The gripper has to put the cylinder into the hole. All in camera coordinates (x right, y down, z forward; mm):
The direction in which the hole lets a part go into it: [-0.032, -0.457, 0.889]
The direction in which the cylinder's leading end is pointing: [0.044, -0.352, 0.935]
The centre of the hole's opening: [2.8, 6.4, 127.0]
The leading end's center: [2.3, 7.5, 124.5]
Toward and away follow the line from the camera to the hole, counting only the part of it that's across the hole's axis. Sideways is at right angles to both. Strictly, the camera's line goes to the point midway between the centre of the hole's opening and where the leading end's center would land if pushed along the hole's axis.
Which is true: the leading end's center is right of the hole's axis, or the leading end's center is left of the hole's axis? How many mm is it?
Left, 0.6 mm

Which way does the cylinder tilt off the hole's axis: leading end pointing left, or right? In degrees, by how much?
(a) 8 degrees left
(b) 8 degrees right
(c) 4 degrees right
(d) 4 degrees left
c

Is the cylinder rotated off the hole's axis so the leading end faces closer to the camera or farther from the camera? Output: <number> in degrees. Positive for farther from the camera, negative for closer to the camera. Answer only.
+7

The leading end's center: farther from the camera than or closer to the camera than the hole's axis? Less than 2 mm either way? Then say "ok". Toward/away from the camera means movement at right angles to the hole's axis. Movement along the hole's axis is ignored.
ok
